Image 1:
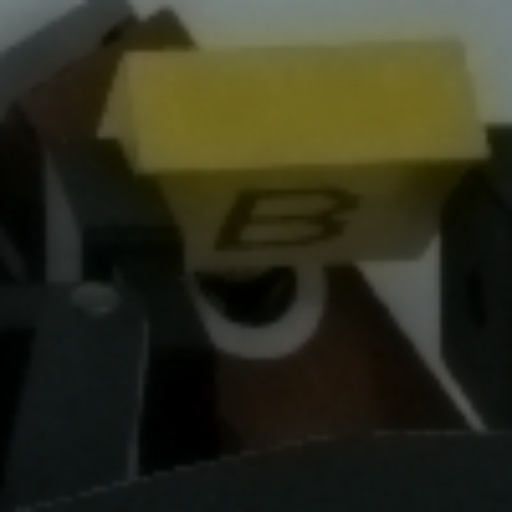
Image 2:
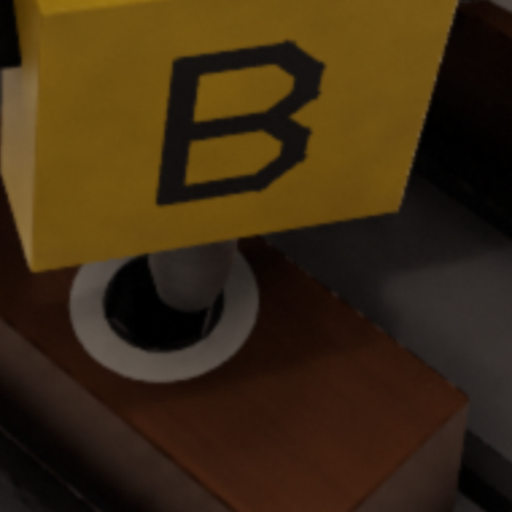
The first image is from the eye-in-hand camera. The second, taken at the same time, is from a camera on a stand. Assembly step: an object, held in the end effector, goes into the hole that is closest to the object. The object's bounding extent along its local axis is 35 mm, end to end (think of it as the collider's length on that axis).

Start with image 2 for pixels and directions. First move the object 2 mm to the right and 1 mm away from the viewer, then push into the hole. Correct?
Not yet. That move goes the wrong way. Swing the object's back end 8 deg to the left and 2 deg toward the viewer, pivoting on its leading end. Shift the object 2 mm to the left and 1 mm away from the viewer. Then slide it straight in.
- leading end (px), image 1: [232, 254]
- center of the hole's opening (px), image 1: [246, 272]
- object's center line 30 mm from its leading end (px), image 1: [292, 127]
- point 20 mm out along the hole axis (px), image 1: [321, 189]
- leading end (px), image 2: [187, 288]
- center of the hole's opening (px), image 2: [163, 300]
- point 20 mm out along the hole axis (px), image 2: [144, 131]
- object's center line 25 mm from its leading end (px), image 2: [222, 49]
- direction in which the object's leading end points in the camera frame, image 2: [-0.11, 0.53, 0.84]
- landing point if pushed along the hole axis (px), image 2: [188, 304]
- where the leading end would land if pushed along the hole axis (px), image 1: [225, 262]
